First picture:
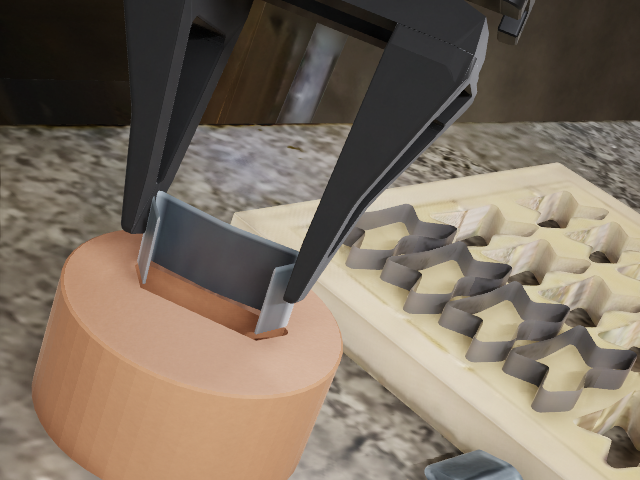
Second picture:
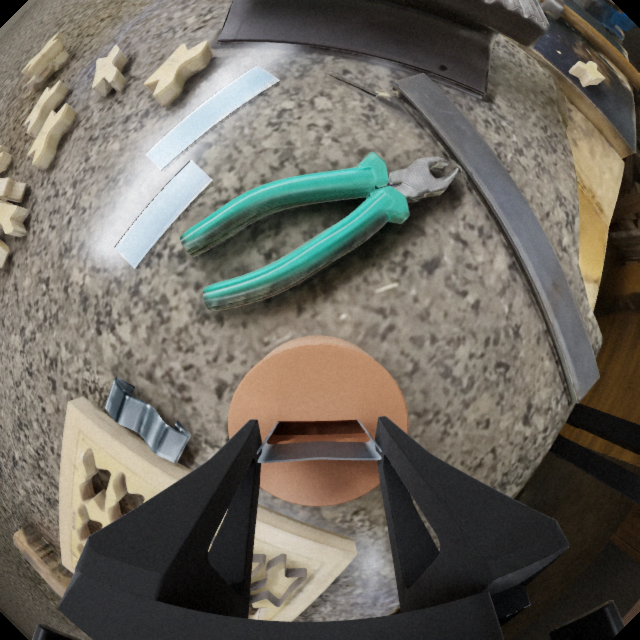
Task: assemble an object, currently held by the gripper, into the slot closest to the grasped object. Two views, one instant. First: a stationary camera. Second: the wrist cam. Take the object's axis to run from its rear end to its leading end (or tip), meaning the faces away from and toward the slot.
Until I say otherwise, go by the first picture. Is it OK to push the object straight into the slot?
No. Tilt the object's rear end 3 degrees to the right and 9 degrees away from the viewer, pivoting on its leading end. Move the object 0.17 cm away from the viewer. Then guide it straight in.
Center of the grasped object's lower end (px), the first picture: (207, 297)
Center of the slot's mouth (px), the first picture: (206, 304)
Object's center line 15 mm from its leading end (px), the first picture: (218, 256)
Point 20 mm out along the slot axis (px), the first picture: (226, 245)
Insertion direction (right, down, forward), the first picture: [-0.32, 0.84, 0.44]
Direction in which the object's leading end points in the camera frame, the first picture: [-0.26, 0.77, 0.58]
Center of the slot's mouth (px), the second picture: (318, 434)
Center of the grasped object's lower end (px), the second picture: (318, 433)
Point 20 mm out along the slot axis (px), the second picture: (318, 454)
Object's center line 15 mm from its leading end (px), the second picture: (318, 442)
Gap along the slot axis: 0.31 cm
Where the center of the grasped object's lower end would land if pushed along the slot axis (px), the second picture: (318, 430)
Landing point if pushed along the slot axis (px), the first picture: (203, 307)
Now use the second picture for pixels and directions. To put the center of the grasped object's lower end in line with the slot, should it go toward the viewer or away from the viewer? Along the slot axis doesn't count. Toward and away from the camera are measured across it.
Away
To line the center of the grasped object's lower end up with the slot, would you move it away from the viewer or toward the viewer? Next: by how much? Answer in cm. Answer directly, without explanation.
0.18 cm away
